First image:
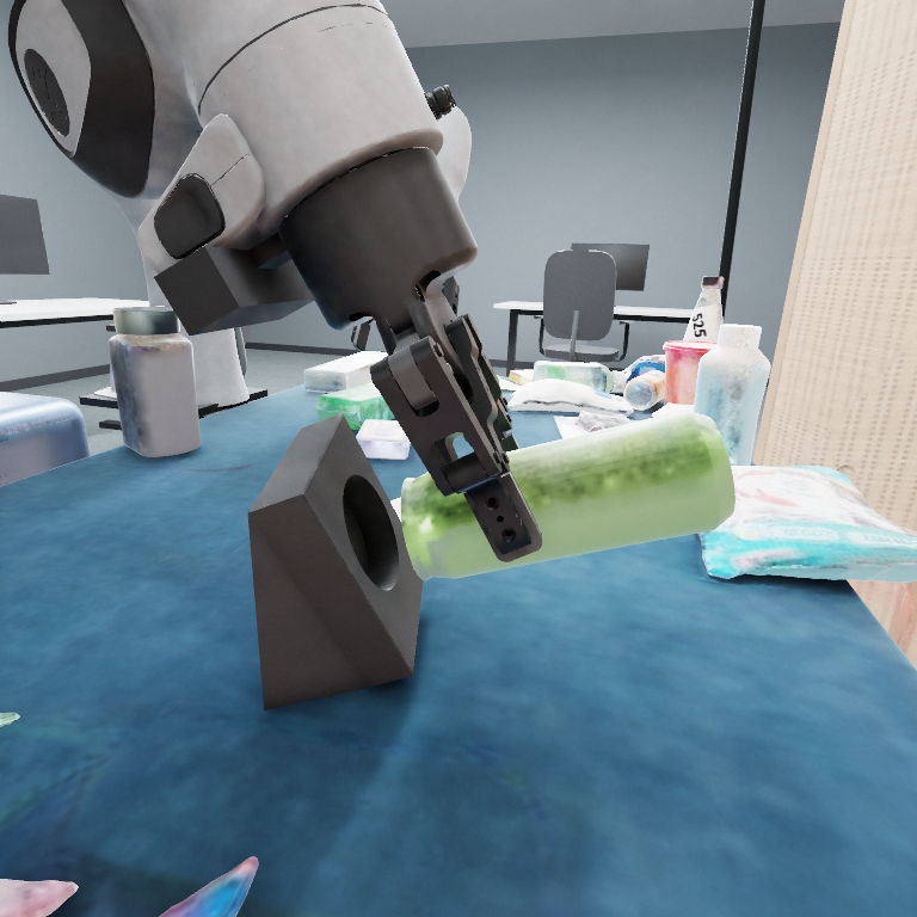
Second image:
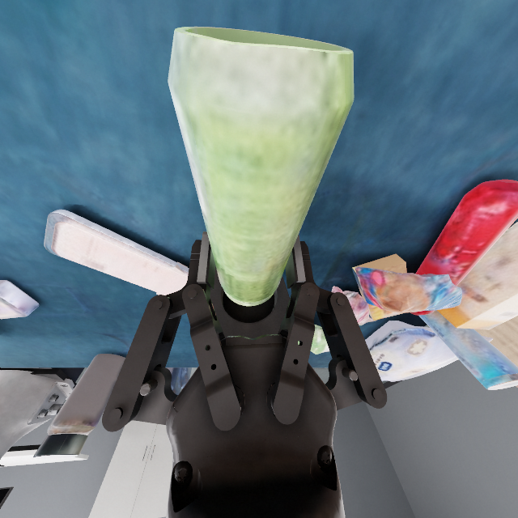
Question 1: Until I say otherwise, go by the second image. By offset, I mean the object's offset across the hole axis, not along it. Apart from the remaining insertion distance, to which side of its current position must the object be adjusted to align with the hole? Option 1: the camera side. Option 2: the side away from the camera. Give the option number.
1
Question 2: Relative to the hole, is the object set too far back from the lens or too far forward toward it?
Too far back from the lens, 6 mm.
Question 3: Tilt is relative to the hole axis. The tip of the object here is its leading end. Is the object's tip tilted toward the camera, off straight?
Yes.
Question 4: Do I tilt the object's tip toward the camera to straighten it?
No.
